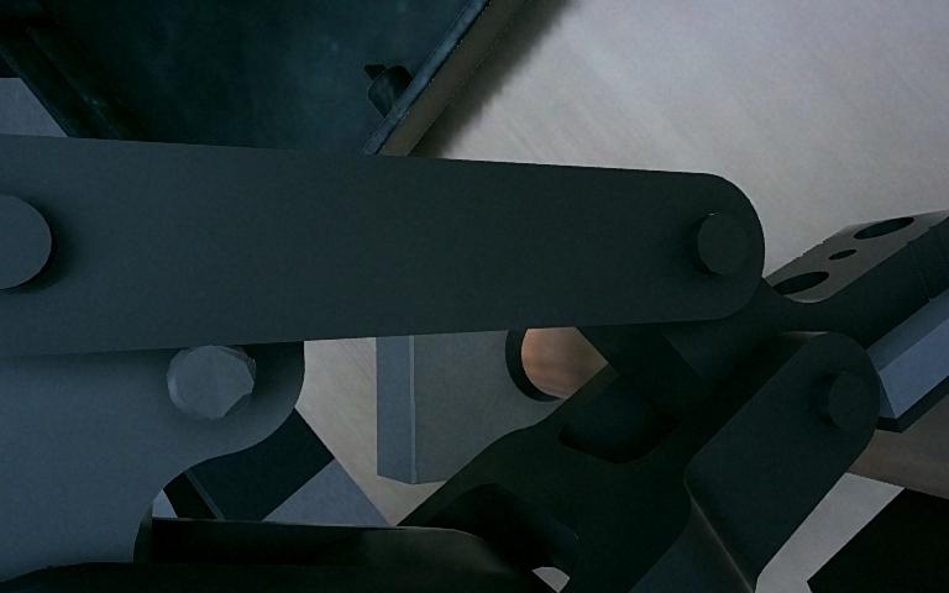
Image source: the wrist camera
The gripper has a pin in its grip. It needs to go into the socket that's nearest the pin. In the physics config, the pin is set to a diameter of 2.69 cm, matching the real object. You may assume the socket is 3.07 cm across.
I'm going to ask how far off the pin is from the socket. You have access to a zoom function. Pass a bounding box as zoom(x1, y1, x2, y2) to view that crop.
zoom(460, 270, 650, 460)
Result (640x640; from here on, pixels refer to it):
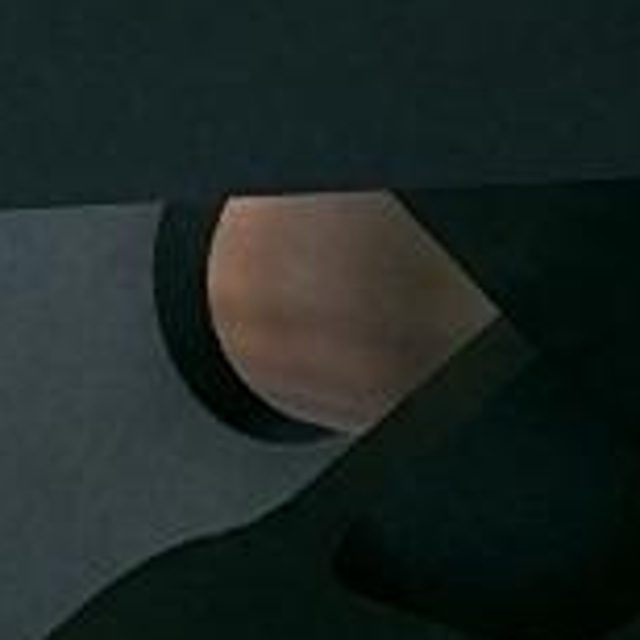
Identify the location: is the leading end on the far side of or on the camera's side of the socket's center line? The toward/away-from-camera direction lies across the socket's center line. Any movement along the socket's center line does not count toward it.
Far side
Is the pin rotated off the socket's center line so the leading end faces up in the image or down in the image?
Up
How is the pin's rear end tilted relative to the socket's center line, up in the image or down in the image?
Down
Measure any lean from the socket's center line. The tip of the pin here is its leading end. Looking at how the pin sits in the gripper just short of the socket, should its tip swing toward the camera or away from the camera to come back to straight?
Its tip should swing 12° toward the camera.
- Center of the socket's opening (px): (286, 280)
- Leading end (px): (331, 277)
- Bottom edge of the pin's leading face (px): (341, 417)
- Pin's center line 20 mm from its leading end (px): (441, 289)
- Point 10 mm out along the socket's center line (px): (353, 273)
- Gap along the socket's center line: 4.7 mm
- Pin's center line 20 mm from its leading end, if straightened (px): (479, 261)
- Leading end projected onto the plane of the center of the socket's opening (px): (300, 280)
